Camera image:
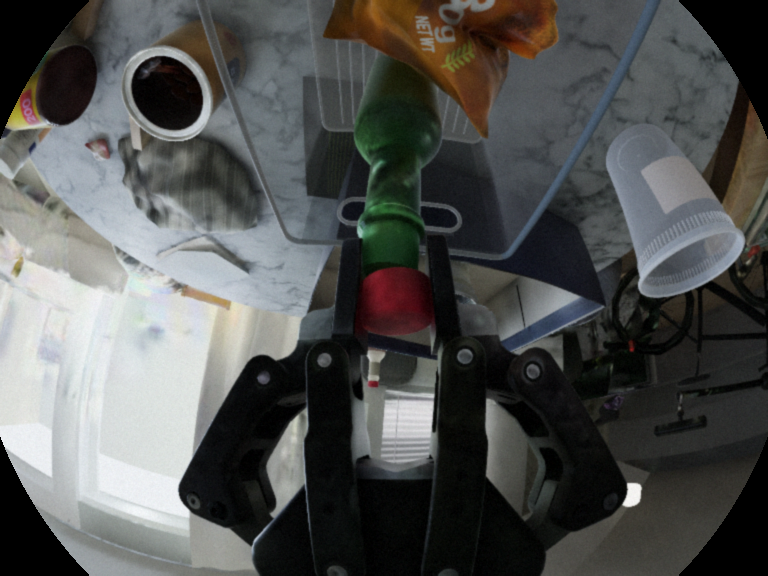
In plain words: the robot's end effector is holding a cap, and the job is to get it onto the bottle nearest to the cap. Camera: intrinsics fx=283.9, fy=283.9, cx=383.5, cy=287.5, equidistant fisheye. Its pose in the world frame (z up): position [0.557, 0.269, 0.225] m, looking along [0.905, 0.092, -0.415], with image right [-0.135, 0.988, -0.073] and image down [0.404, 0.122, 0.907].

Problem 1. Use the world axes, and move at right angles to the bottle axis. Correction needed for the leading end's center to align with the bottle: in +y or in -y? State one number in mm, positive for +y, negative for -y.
-3

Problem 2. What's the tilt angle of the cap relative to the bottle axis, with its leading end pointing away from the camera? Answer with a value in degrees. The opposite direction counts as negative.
5.6

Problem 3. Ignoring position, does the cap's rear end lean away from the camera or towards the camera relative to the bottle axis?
towards

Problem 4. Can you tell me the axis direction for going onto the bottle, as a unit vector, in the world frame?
[0.00, 0.00, -1.00]

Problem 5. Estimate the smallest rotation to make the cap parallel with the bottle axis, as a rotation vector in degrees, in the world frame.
[4, 6, 0]

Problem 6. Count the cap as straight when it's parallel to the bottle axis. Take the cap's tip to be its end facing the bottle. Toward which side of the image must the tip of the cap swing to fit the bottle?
Right

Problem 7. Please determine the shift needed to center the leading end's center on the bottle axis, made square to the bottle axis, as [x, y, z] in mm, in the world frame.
[0.6, -3.1, 0.0]

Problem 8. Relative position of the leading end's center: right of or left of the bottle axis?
right

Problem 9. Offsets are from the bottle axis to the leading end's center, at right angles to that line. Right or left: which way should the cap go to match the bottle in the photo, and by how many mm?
Left, 3 mm

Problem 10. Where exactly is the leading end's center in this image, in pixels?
[396, 286]

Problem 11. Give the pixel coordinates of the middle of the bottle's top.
[387, 277]

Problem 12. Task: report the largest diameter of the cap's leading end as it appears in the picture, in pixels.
69

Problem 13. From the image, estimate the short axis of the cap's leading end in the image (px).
35

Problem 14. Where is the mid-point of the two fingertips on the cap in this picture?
[395, 250]

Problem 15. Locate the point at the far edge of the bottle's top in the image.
[387, 289]

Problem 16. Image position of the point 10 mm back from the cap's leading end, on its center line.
[397, 312]

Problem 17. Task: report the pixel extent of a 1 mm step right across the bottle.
2.9

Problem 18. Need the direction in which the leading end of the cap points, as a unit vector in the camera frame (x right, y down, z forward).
[-0.01, -0.86, 0.50]

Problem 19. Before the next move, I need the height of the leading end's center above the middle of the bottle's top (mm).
3
